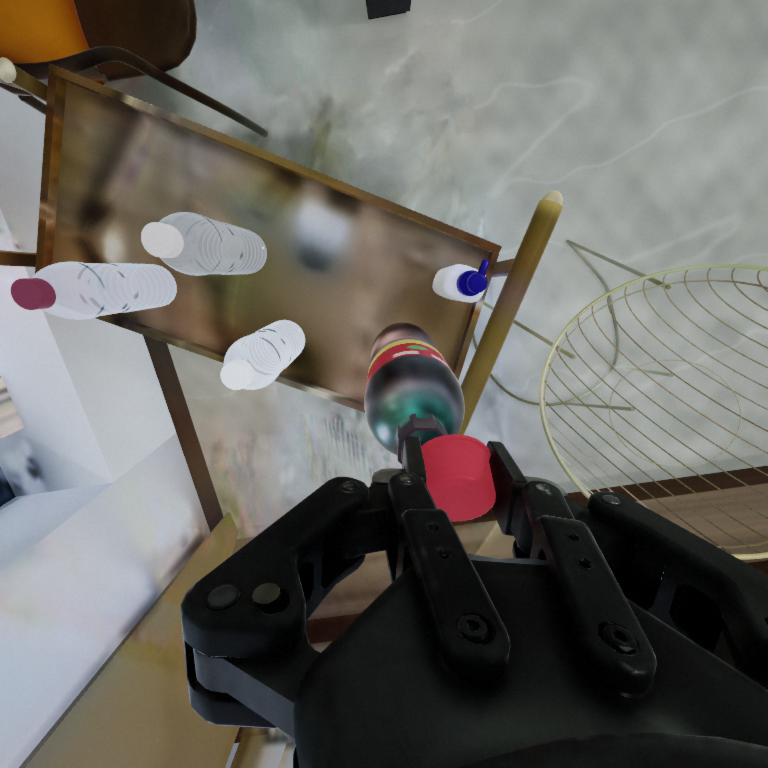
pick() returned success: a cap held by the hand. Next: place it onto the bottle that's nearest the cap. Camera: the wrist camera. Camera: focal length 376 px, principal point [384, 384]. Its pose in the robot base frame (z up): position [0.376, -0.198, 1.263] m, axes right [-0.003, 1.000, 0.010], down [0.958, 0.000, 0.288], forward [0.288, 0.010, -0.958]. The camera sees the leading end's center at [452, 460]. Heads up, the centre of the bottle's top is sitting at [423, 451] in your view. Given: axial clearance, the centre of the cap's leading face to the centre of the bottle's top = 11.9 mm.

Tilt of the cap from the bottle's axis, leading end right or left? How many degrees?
right, 10°

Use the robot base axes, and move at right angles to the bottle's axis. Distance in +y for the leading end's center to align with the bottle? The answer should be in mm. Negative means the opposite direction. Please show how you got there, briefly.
Move right ≈ -11.1 mm, along [-0.31, 0.95, 0.00]
Move away from the camera ≈ -1.3 mm, along [0.95, 0.31, 0.00]
y: -11.1 × 0.95 + -1.3 × 0.31 = -10.9 mm
Final answer: -10.9

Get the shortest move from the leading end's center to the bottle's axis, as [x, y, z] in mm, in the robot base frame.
[2.2, -11.0, 0.0]

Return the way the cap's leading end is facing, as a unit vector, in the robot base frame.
[-0.38, 0.06, -0.92]

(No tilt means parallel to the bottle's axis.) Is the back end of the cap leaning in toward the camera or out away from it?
away

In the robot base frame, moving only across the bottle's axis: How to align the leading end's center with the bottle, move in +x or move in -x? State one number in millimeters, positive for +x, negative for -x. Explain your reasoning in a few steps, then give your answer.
Move right ≈ -11.1 mm, along [-0.31, 0.95, 0.00]
Move away from the camera ≈ -1.3 mm, along [0.95, 0.31, 0.00]
x: -11.1 × -0.31 + -1.3 × 0.95 = 2.2 mm
Final answer: 2.2

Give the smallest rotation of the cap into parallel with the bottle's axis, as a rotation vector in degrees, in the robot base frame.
[-3, -22, 0]
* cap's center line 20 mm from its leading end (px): [457, 499]
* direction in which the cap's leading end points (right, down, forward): [0.05, -0.63, 0.78]
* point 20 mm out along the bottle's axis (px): [429, 474]
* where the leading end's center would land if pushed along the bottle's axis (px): [447, 447]
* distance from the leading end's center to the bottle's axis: 11.2 mm
